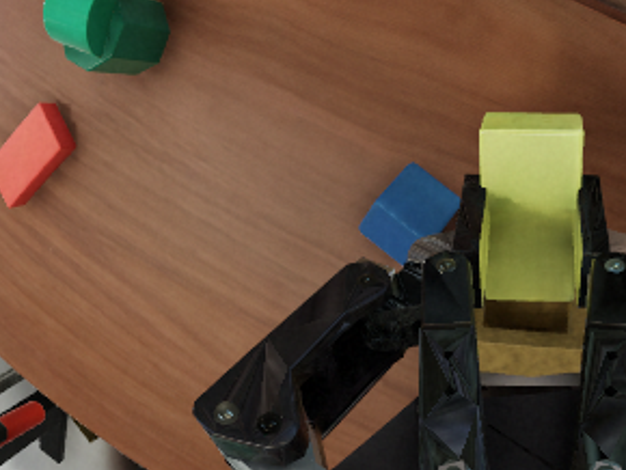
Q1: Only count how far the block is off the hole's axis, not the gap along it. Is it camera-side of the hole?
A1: Yes.

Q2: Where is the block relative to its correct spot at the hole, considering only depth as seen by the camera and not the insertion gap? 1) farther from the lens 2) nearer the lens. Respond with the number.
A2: 2

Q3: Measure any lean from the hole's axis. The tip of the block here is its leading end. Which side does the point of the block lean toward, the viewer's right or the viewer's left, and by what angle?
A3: The viewer's right, 5.8°

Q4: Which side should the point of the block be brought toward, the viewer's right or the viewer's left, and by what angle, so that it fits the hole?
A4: The viewer's left, 5.8°
